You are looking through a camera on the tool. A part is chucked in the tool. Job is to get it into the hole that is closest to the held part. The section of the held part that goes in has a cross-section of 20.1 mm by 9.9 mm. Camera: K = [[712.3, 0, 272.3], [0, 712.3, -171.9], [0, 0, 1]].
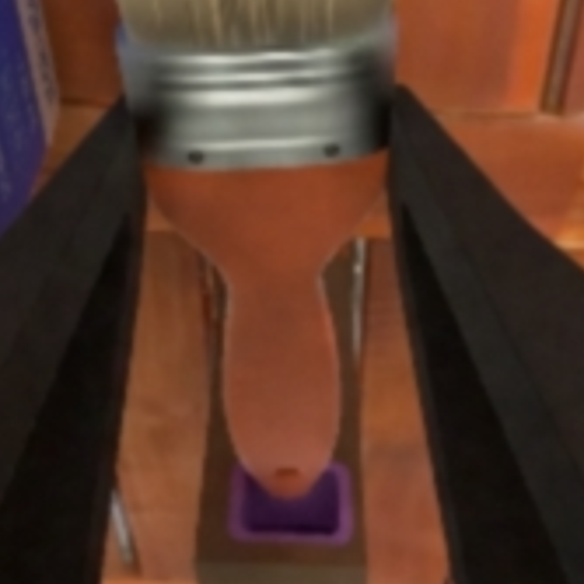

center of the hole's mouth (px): (290, 500)
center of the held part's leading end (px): (288, 478)
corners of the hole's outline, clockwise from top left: (243, 467), (338, 470), (340, 535), (239, 531)
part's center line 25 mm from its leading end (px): (284, 426)
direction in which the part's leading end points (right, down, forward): [0.04, 0.87, 0.49]
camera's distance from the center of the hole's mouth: 21.4 cm
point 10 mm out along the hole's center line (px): (288, 476)
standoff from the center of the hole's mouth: 2 mm
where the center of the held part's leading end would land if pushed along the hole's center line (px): (288, 482)
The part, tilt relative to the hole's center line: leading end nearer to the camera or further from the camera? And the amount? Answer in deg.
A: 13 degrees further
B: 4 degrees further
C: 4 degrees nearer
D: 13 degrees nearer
B
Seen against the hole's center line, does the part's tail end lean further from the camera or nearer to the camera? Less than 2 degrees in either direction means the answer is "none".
nearer
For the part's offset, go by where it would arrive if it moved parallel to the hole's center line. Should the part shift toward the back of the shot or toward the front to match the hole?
Toward the front
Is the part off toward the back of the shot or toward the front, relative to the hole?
Toward the back
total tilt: 4 degrees
